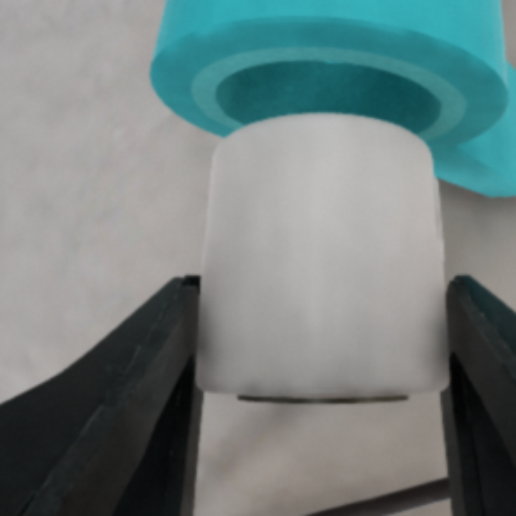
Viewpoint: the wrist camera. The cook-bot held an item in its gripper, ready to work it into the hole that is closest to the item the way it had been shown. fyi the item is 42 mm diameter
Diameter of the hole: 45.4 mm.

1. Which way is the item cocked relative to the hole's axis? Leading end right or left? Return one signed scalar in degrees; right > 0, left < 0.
-4

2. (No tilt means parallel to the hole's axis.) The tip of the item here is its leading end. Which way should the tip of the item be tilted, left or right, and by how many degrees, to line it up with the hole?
Right, 4 degrees

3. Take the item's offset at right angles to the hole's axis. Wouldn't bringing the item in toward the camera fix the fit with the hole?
No

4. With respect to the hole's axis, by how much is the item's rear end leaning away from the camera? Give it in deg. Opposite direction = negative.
-8

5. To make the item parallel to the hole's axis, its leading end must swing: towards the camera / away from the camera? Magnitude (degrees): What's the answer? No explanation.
8 degrees towards

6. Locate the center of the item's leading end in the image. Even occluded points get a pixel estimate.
(322, 162)

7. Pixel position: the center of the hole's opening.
(327, 110)

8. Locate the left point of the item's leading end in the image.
(214, 159)

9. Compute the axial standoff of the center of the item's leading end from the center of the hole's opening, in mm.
11.6

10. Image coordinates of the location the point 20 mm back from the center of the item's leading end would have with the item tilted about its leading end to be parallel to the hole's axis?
(314, 267)

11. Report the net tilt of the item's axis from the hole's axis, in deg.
9
